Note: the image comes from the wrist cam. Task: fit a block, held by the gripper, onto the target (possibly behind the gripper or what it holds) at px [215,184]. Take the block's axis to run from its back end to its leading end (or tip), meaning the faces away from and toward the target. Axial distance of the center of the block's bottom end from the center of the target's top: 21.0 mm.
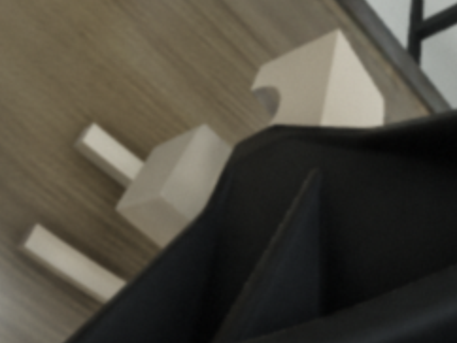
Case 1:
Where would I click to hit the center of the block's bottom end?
(265, 162)
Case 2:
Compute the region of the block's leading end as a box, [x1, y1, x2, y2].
[200, 65, 308, 281]
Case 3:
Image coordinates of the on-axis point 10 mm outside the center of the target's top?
(236, 178)
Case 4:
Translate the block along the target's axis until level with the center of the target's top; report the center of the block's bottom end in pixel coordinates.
(219, 178)
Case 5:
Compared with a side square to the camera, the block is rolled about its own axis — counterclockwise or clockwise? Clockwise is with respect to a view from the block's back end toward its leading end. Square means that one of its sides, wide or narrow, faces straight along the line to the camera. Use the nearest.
counterclockwise
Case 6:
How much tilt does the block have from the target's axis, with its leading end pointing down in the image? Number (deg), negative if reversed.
1
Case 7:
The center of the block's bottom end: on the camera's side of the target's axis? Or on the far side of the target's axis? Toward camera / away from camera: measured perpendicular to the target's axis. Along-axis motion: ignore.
far side
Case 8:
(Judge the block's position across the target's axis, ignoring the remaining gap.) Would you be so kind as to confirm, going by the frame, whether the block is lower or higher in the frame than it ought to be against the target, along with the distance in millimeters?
Higher, 1.6 mm
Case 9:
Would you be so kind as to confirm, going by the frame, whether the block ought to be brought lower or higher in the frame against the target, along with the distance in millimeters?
Lower, 1.6 mm
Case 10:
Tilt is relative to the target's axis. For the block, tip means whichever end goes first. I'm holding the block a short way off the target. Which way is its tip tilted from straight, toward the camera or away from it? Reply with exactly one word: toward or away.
toward
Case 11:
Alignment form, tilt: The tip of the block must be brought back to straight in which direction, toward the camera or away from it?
The tip must be brought back 12° away from the camera.
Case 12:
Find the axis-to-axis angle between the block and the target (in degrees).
12
